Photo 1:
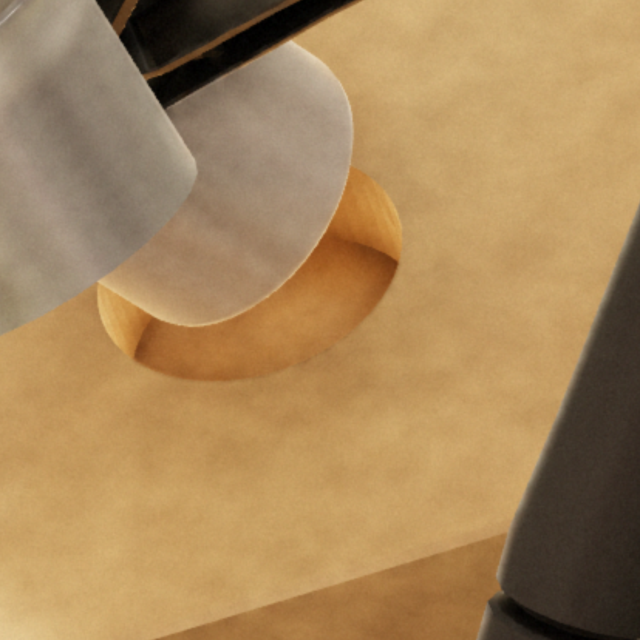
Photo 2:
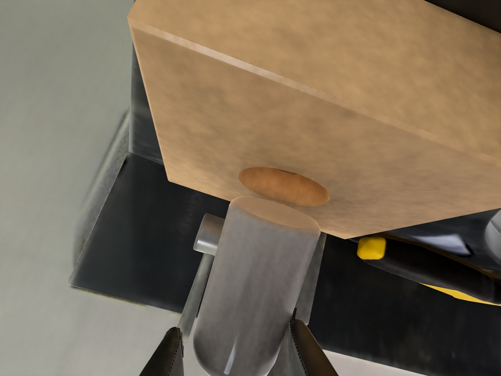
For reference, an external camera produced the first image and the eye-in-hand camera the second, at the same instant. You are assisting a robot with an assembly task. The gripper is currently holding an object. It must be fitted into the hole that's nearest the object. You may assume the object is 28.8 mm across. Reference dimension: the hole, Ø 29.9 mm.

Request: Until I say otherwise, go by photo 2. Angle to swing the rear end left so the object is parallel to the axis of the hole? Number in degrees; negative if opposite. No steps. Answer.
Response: -2.6

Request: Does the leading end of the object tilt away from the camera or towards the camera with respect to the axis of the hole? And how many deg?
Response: towards, 28.5 deg

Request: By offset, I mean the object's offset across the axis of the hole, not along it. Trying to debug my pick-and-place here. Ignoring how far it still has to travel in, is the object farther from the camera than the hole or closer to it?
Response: Closer

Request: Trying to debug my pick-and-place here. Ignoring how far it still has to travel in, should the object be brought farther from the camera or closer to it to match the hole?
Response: Farther
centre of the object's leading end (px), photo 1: (246, 194)
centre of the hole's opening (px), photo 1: (248, 265)
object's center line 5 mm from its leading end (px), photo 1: (211, 171)
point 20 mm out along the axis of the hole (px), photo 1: (194, 117)
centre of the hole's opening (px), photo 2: (282, 188)
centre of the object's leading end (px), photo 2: (276, 211)
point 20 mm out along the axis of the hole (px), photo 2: (266, 249)
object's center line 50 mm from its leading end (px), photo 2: (233, 348)
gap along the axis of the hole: 8.3 mm
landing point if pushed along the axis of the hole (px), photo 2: (283, 186)
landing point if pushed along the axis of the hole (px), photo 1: (268, 255)
